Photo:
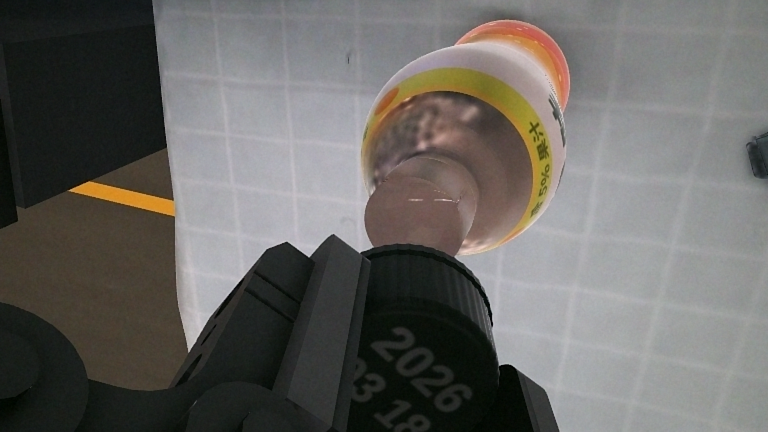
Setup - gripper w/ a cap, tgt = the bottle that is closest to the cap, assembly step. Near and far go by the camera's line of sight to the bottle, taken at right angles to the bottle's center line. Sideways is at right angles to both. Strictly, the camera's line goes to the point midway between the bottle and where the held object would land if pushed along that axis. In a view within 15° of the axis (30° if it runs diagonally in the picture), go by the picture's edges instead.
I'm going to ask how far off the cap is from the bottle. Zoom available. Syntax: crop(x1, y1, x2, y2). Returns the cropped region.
crop(310, 102, 640, 432)
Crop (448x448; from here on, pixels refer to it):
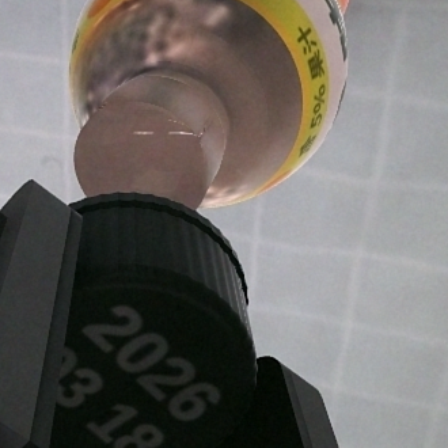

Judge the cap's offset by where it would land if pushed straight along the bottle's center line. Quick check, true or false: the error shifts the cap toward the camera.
True

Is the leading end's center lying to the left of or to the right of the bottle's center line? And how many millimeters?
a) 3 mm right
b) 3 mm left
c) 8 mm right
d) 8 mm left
c

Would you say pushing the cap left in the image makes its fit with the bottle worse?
No

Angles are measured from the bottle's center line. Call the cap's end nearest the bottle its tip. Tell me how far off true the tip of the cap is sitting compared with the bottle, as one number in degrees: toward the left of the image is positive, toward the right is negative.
15°

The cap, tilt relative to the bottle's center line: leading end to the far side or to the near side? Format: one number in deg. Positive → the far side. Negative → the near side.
7
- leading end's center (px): x=126, y=296
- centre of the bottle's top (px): x=139, y=168
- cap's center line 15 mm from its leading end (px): x=125, y=374
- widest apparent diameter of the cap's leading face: 237 px
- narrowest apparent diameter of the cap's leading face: 198 px
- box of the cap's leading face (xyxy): [9, 190, 246, 389]
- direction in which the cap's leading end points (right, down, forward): [0.04, -0.41, 0.91]
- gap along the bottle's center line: 39 mm
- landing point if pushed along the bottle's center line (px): x=190, y=173
